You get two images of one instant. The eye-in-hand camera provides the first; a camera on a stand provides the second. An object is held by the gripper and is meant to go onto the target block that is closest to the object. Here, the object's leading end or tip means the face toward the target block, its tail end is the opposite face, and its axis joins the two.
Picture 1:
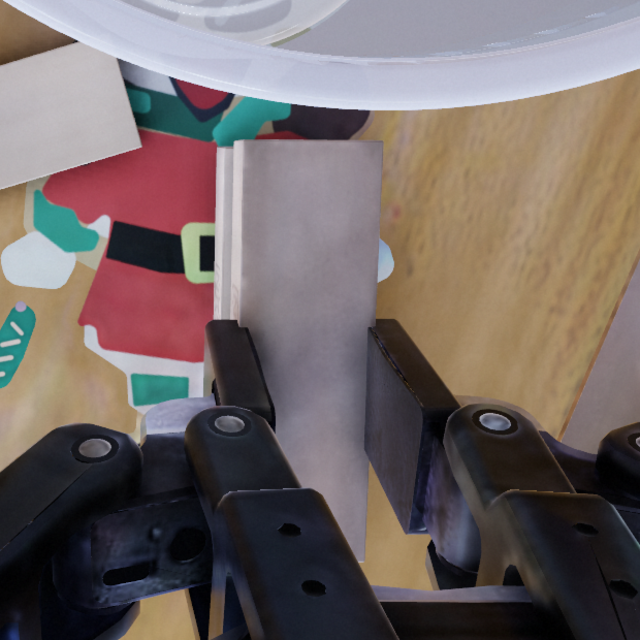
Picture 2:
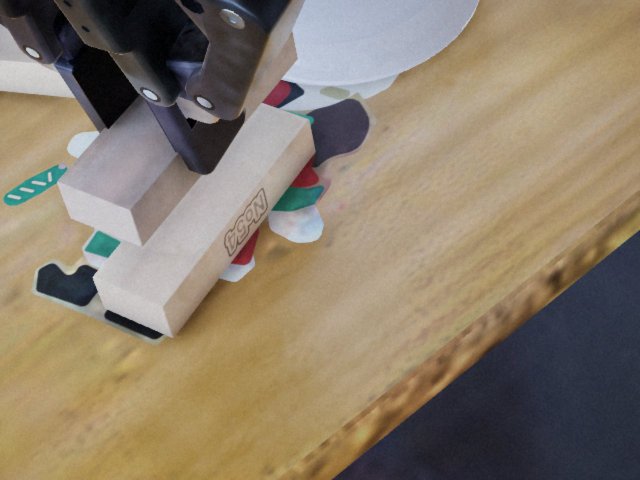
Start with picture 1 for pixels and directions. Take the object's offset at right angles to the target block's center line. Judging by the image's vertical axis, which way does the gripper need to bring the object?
Down
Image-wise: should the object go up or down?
Down
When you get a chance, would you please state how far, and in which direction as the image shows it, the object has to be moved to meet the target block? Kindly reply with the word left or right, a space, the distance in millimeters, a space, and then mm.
right 0.9 mm
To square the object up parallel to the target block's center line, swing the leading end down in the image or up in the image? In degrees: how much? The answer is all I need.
up, 1°
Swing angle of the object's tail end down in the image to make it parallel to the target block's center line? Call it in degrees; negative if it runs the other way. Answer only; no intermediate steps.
1
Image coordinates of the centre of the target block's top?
[275, 324]
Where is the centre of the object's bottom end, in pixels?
[292, 342]
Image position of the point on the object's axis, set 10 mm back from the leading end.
[302, 353]
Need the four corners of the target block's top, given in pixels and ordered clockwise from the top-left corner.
[223, 145], [340, 146], [325, 490], [215, 490]
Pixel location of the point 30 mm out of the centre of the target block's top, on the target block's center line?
[304, 358]
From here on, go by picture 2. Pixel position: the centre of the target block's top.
[203, 195]
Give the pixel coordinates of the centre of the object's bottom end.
[187, 136]
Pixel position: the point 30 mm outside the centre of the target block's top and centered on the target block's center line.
[182, 122]
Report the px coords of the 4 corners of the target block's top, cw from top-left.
[240, 93], [311, 118], [162, 308], [89, 277]
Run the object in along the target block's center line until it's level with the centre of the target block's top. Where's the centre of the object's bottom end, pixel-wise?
[203, 191]
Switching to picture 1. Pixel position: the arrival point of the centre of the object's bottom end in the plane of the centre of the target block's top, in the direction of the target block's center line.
[271, 318]
